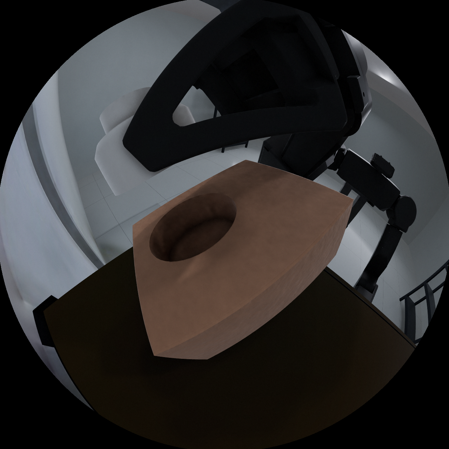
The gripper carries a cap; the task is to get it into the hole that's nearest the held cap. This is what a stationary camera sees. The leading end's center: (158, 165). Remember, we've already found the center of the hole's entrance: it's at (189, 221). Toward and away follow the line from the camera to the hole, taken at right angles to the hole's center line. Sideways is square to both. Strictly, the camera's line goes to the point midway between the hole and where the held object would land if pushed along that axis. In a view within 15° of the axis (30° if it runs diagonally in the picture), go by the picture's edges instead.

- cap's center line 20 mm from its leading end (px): (139, 127)
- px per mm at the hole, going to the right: 2.0
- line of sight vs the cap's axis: 83°
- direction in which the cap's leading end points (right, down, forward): [0.32, 0.73, 0.60]
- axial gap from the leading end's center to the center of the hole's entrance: 30 mm
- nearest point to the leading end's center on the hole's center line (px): (160, 168)
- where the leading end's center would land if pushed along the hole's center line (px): (185, 214)
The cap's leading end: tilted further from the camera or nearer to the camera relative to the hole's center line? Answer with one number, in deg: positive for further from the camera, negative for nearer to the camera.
-3
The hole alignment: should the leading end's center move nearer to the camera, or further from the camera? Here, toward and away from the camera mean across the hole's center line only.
nearer
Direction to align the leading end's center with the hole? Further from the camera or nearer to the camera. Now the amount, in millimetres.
8 mm nearer
